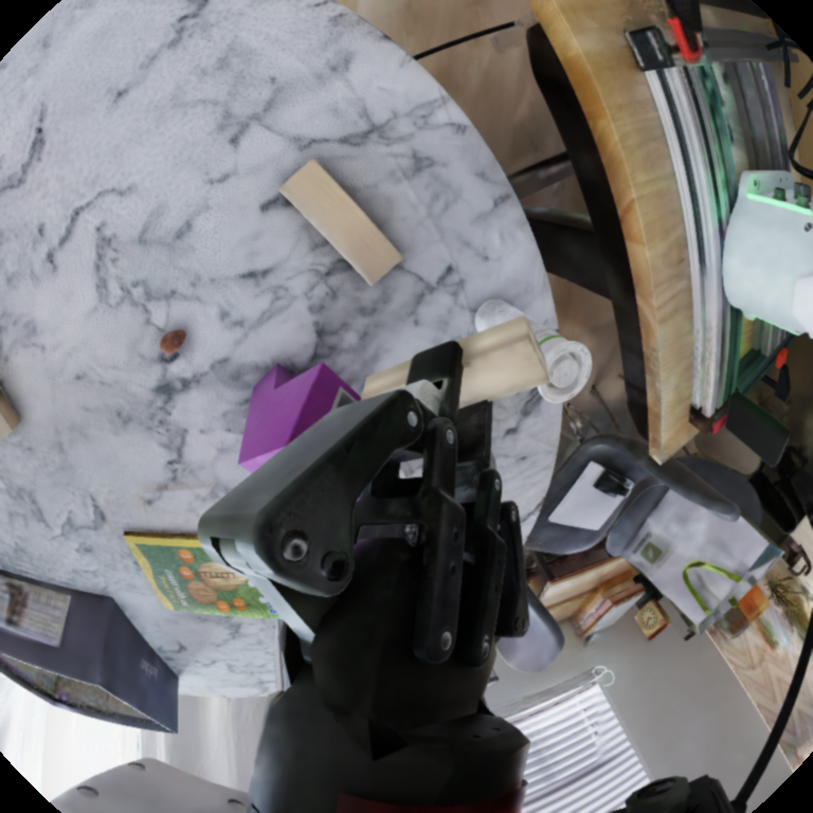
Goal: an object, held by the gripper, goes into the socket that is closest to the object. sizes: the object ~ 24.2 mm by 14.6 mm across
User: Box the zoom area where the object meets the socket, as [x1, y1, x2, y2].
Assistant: [270, 240, 590, 560]
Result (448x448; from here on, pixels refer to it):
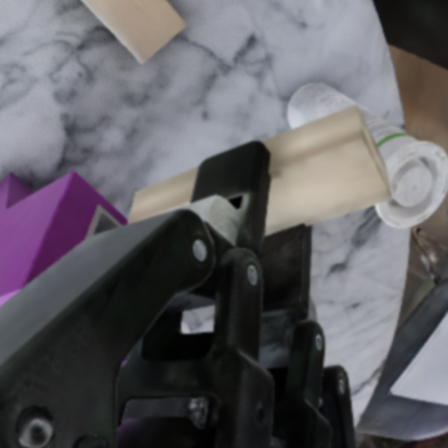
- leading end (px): [153, 230]
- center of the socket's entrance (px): [122, 256]
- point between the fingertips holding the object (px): [258, 184]
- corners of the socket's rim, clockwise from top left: [102, 211], [154, 258], [143, 300], [86, 254]
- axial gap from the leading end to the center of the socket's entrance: 15.3 mm
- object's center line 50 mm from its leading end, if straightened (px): [288, 178]
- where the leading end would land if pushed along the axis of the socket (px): [120, 243]
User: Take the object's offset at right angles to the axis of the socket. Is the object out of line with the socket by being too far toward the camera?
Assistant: No
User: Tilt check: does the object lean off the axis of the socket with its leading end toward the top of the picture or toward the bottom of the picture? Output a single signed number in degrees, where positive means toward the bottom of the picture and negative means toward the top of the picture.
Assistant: -1
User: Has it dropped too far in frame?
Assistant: No
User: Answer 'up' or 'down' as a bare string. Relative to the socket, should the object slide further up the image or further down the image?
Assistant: down
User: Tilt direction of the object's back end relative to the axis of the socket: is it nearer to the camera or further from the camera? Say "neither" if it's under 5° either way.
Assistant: neither
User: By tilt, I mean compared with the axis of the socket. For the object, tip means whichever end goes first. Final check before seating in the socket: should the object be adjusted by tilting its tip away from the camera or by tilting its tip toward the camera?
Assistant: It should be adjusted by tilting its tip 4° away from the camera.
